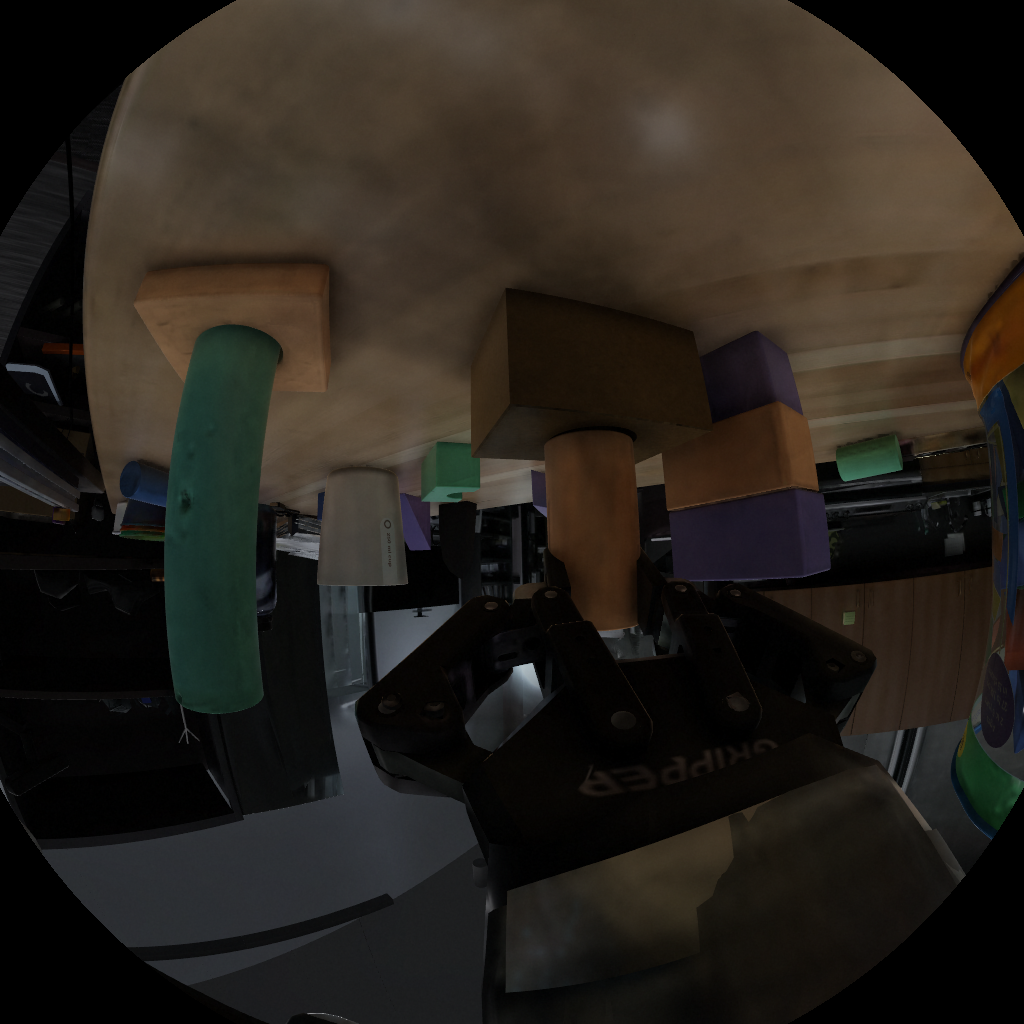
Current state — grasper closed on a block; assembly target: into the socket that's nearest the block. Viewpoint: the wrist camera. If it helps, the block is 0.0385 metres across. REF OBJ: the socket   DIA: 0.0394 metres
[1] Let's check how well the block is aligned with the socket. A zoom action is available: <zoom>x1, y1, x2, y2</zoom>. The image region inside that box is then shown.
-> <zoom>390, 400, 740, 750</zoom>
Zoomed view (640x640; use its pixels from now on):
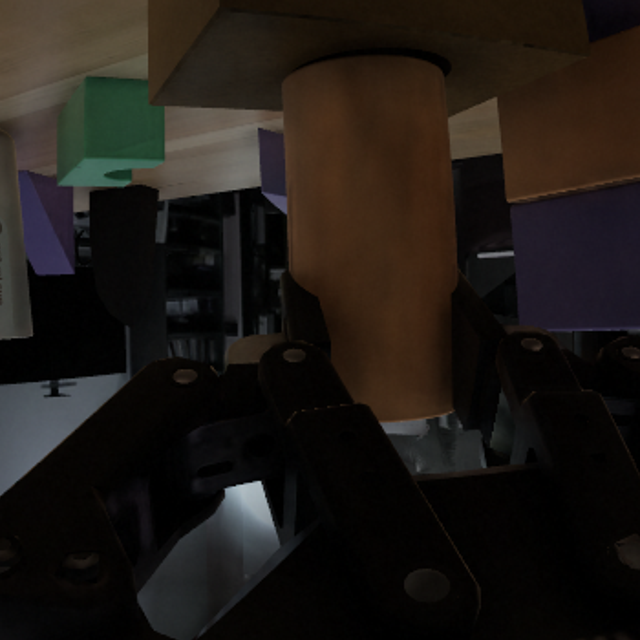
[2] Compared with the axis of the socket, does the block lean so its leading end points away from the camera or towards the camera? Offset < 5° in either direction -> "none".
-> none
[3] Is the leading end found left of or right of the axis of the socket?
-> Left
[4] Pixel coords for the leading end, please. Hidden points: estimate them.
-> [362, 80]
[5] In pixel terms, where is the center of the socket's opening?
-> [370, 75]
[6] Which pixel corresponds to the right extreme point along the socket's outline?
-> [452, 69]
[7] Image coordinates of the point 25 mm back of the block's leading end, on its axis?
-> [369, 185]
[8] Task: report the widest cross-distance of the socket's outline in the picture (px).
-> 163
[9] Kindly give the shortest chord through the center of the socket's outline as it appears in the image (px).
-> 49
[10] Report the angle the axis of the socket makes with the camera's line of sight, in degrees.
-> 73.0
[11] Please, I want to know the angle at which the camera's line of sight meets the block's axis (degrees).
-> 73.2
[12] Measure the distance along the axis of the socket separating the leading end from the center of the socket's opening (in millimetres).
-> 1.6
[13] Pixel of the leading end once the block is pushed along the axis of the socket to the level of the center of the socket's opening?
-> [362, 73]
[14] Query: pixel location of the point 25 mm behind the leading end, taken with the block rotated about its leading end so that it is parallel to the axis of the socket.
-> [370, 185]
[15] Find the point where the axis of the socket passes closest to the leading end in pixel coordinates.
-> [370, 81]
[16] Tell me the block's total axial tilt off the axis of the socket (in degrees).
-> 0.7
